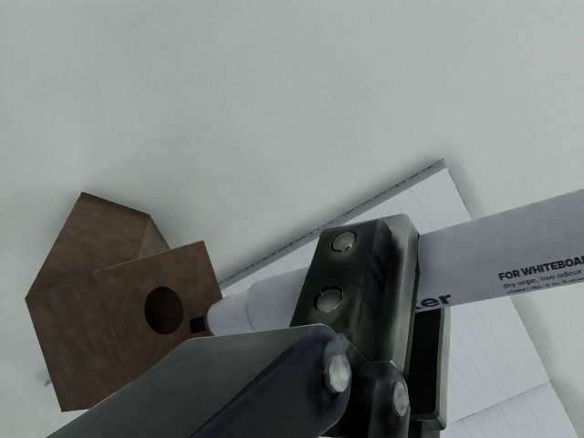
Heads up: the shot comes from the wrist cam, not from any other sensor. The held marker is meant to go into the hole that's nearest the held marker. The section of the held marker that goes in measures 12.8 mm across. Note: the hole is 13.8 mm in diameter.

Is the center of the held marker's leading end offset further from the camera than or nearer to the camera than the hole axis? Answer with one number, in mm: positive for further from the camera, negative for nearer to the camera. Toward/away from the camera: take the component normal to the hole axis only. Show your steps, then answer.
Leading end at (191, 326), hole at (164, 310)
Gap along the axis ≈ 0.9 mm
Pushed straight in, it lands at (189, 327)
Its miss has a component of 20.2 px further from the camera
Scale that way ≈ 2.7 px/mm
Offset = 20.2 / 2.7 = 7.5 mm
So: 7.5
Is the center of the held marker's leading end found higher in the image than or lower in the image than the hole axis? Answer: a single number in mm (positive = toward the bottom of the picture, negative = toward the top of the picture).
6.5
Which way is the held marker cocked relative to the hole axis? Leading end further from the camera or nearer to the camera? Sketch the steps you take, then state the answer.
If it were straight, the held marker would be seen about 42° from end-on
It's seen about 47° from end-on
Its back end leans 47 - 42 = 5° further from the camera, so its leading end points nearer to the camera
So: nearer
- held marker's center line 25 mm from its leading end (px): (258, 311)
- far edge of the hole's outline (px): (182, 306)
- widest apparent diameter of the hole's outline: 48 px
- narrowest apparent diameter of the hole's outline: 39 px
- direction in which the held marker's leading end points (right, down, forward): [-0.84, 0.28, 0.48]
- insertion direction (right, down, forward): [-0.78, 0.28, 0.56]
